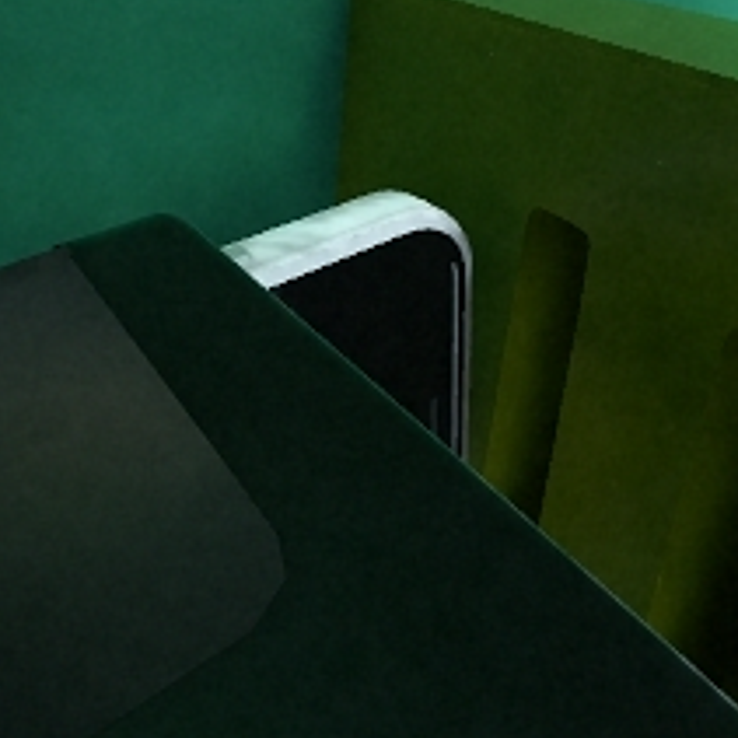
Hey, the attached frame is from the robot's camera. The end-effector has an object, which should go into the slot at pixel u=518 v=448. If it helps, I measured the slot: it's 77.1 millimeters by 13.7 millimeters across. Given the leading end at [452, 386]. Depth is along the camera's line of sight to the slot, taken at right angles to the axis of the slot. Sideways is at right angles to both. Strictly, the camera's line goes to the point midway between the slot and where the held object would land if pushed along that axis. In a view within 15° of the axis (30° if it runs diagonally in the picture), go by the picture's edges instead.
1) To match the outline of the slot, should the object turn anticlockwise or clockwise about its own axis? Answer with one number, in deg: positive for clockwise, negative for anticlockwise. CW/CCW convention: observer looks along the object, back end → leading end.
-1
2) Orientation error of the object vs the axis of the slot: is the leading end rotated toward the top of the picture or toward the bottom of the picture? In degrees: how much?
up, 12°
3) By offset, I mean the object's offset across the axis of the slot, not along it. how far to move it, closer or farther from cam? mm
closer, 4.3 mm
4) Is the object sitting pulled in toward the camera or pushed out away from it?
Pushed out away from the camera, 4.3 mm.
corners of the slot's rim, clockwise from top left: [527, 197], [593, 236], [510, 672], [462, 605]
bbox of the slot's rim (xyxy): [462, 197, 593, 672]
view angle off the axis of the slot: 56°
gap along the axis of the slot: 5.7 mm
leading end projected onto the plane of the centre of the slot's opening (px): [481, 379]
